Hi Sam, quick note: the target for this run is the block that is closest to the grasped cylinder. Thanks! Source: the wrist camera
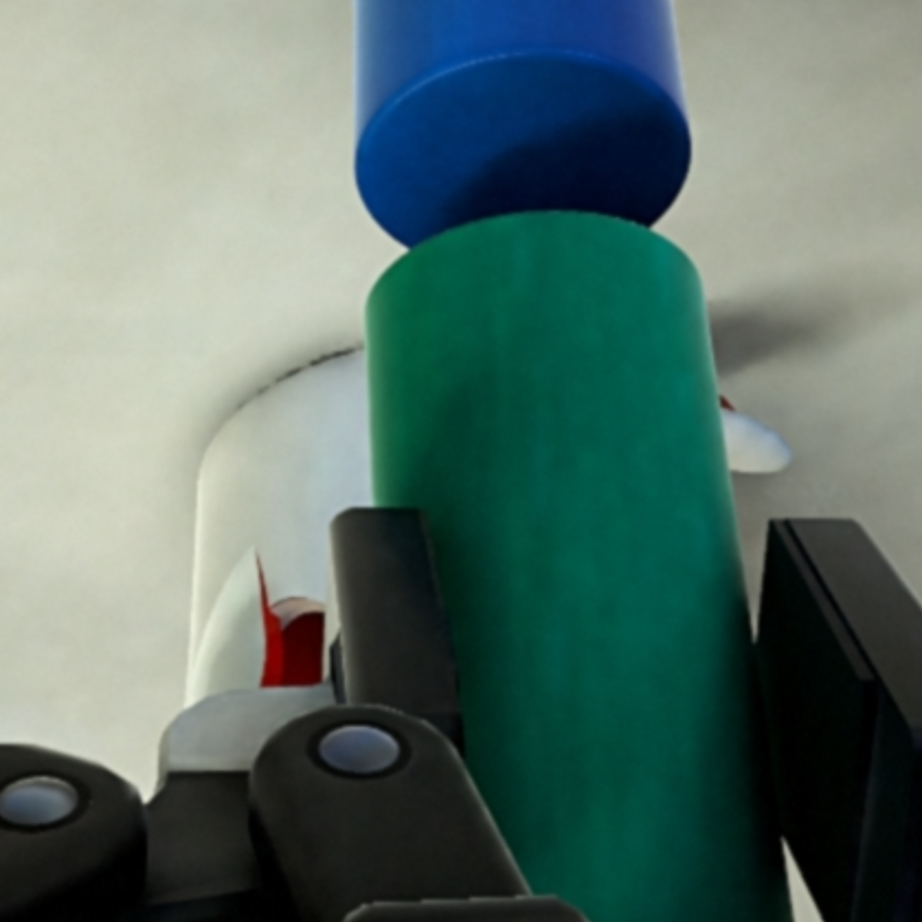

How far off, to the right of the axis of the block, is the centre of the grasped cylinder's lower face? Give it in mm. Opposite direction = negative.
0

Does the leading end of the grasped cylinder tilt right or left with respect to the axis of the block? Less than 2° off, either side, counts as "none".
none

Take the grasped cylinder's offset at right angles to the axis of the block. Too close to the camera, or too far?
Too far.

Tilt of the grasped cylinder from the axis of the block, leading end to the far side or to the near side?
Near side

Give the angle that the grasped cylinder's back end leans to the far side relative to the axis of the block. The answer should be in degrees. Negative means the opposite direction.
6

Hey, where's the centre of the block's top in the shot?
(522, 172)

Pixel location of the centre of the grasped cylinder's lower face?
(531, 304)

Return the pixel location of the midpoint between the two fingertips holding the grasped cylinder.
(571, 631)

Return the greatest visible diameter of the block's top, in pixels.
339

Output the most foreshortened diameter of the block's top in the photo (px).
223

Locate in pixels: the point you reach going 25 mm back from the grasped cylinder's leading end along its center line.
(555, 560)

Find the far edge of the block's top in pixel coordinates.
(529, 278)

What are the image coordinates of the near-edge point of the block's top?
(513, 52)

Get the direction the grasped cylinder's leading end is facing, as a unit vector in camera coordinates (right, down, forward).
[-0.01, -0.86, 0.51]

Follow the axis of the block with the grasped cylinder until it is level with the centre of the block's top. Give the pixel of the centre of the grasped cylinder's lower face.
(525, 220)

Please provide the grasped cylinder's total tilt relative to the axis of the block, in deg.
6

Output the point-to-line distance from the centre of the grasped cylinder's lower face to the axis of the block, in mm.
6
